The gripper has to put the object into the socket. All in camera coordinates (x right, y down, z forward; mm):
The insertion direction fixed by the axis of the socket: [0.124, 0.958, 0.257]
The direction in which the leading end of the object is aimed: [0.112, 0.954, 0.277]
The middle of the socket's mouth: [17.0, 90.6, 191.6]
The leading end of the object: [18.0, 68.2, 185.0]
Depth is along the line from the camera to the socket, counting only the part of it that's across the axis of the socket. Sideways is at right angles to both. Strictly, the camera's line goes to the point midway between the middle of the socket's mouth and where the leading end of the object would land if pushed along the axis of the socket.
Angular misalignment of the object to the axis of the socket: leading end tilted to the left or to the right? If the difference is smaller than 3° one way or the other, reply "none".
none
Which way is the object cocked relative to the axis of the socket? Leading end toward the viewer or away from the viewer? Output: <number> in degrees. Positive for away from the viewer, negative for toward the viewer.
+1.2
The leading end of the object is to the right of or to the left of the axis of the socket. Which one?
right
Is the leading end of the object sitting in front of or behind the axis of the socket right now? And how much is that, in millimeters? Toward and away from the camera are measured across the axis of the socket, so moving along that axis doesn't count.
in front, 0.5 mm
